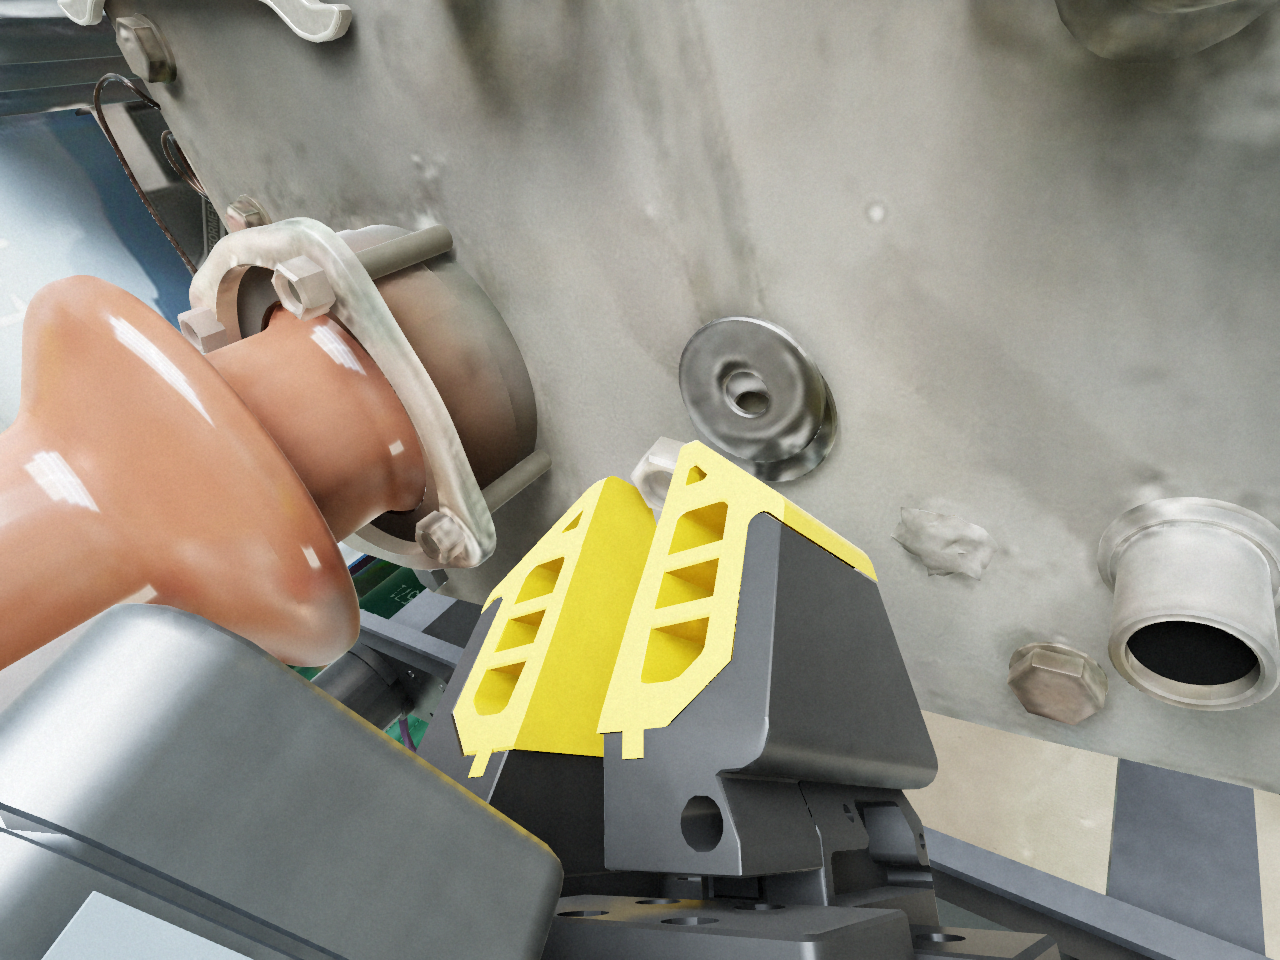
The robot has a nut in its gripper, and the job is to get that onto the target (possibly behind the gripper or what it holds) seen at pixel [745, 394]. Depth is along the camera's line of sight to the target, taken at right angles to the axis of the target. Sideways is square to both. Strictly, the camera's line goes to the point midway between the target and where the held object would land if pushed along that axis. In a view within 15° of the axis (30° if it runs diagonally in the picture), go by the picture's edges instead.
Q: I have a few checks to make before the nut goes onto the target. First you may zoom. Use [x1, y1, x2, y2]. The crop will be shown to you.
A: [600, 210, 970, 580]
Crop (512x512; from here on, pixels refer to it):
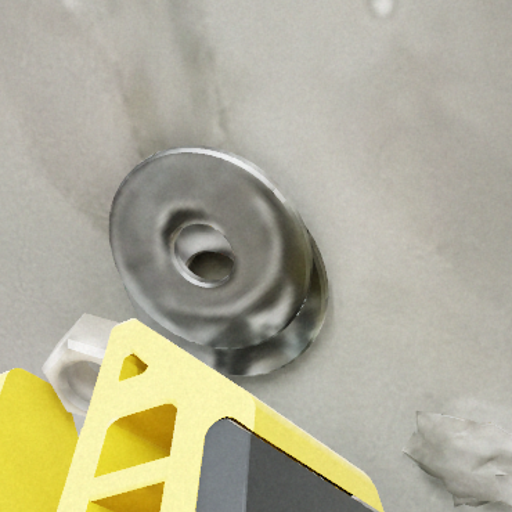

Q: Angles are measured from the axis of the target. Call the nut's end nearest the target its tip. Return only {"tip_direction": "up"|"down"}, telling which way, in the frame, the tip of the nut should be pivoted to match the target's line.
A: {"tip_direction": "down"}

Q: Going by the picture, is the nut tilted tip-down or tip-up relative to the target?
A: tip-up

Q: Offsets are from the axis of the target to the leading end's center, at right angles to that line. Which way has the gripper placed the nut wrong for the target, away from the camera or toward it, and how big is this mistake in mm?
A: Toward the camera, 7.6 mm.

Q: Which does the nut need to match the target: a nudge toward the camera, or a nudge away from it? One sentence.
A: It needs a nudge away from the camera.

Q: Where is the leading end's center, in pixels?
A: [109, 357]

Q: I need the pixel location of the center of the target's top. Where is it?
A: [201, 255]

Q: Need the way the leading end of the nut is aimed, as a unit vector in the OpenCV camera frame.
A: [0.40, -0.63, 0.67]

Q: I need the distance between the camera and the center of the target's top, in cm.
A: 18.4 cm

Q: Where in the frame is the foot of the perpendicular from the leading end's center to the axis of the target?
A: [81, 374]

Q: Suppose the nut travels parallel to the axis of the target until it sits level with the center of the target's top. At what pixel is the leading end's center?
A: [228, 236]
